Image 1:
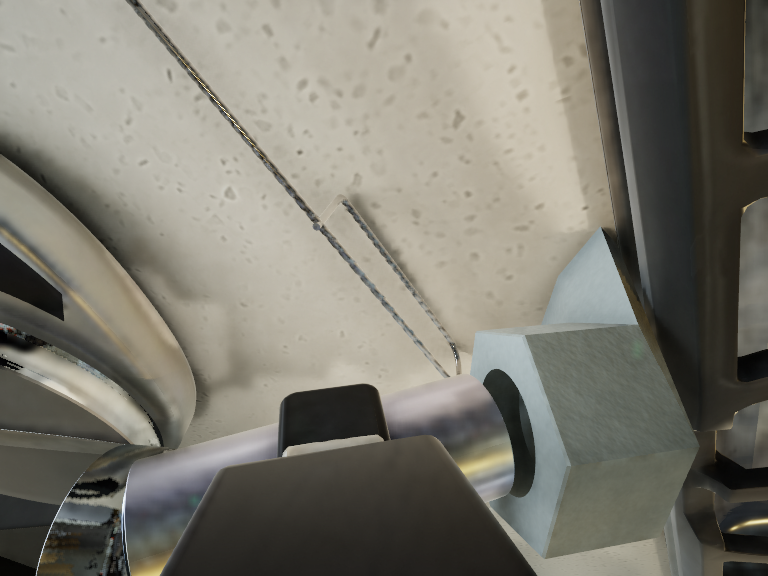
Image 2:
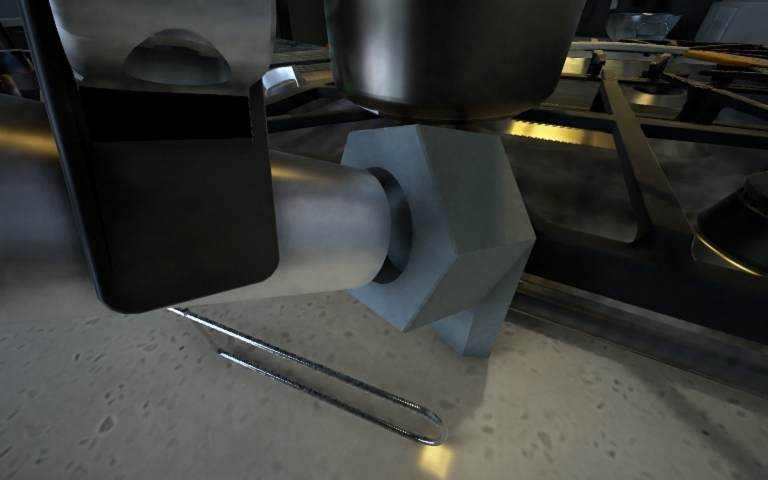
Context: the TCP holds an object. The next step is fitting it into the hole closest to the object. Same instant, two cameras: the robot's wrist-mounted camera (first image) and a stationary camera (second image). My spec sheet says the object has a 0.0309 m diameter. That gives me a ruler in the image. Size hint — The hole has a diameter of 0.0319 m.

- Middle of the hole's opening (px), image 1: (504, 430)
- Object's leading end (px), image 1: (480, 433)
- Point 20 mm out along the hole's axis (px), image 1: (430, 440)
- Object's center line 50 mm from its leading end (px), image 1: (284, 493)
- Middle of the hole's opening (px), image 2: (373, 226)
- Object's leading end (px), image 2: (351, 228)
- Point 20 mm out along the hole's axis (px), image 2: (303, 234)
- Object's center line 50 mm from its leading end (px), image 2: (82, 215)
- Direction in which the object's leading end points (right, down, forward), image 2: [0.76, 0.02, 0.65]
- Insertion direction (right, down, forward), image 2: [0.81, -0.12, 0.58]
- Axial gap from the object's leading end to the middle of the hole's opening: 6.7 mm
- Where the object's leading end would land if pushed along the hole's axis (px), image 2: (373, 226)
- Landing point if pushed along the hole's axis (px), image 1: (504, 429)

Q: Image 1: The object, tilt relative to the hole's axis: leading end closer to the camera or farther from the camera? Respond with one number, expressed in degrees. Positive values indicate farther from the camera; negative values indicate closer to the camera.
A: 4

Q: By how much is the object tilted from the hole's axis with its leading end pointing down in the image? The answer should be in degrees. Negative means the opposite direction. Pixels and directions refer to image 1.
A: -8

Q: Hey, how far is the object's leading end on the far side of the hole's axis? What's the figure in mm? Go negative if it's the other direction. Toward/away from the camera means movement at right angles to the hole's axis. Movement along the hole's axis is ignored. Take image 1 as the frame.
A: -0.2
